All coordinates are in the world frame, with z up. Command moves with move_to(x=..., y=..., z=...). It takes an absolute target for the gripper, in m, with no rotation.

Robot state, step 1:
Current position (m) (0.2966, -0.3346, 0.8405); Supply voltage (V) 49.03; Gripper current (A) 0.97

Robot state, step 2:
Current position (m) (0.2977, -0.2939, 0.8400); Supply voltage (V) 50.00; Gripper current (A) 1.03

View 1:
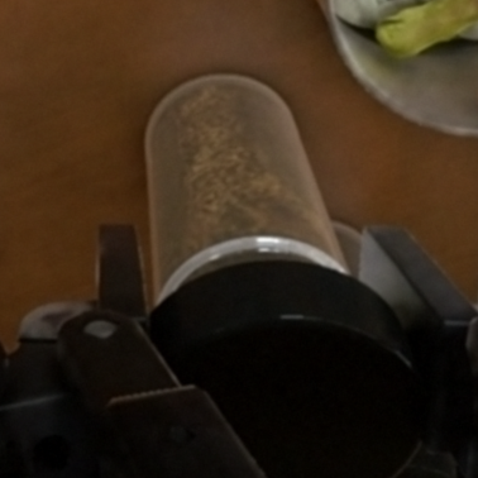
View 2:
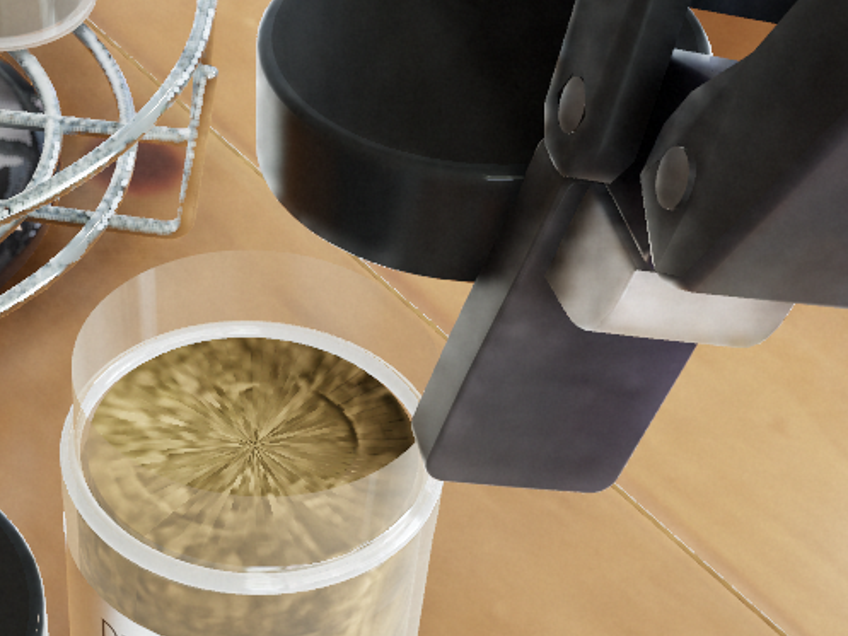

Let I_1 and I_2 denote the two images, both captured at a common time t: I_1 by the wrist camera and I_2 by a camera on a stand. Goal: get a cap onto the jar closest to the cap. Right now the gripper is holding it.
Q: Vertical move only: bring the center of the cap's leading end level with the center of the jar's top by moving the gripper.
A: move_to(x=0.2977, y=-0.2939, z=0.8067)

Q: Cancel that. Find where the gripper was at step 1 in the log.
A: (0.2966, -0.3346, 0.8405)
